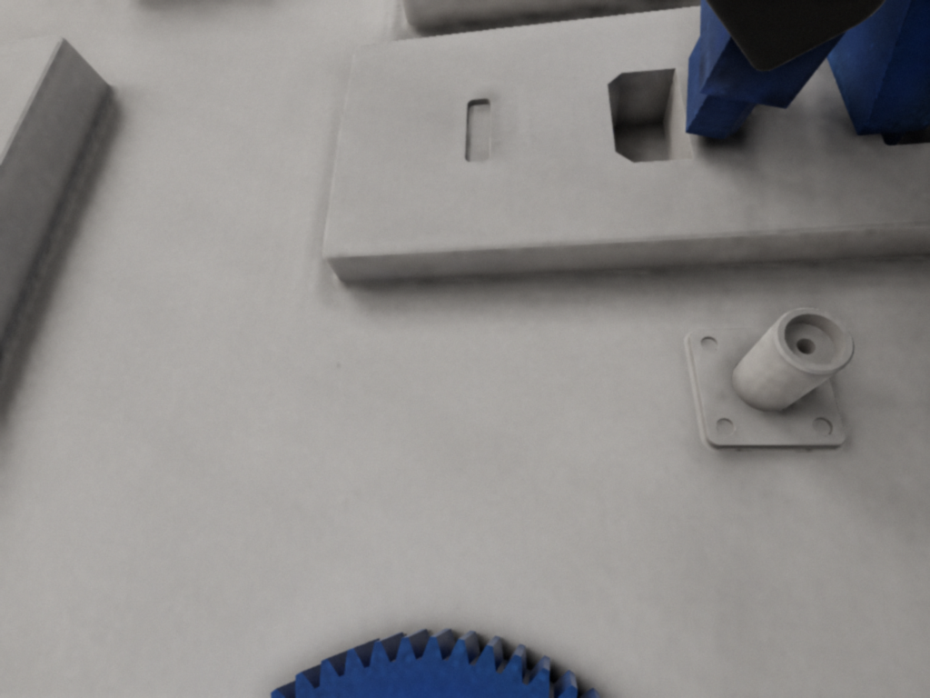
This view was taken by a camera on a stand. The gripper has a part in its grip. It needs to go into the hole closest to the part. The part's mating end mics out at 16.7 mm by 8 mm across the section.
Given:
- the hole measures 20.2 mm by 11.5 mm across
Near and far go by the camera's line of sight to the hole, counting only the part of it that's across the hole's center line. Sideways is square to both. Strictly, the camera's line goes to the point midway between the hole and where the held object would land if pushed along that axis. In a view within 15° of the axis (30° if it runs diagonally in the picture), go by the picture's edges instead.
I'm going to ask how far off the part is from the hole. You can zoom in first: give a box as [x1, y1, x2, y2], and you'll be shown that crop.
[590, 0, 920, 330]
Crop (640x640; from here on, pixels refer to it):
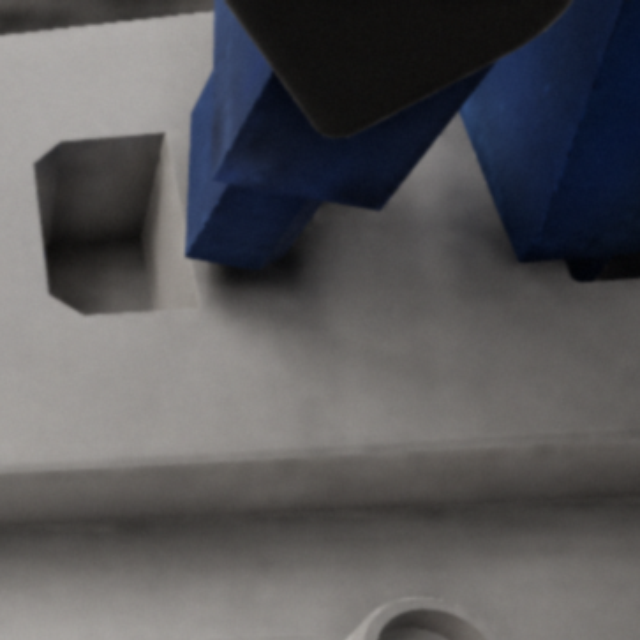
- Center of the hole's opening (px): [111, 220]
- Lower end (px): [235, 191]
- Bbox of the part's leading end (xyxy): [185, 114, 283, 269]
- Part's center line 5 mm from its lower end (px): [267, 137]
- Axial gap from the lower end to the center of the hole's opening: 0.23 cm
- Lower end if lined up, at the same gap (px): [116, 198]
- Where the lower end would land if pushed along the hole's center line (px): [227, 214]
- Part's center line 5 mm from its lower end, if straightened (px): [254, 137]
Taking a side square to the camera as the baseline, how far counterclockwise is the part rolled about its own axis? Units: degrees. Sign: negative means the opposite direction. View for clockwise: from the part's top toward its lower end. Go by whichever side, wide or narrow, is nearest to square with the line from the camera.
21
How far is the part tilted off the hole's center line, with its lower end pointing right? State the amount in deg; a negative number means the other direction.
-11
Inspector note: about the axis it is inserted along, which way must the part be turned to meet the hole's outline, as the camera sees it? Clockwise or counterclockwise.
counterclockwise
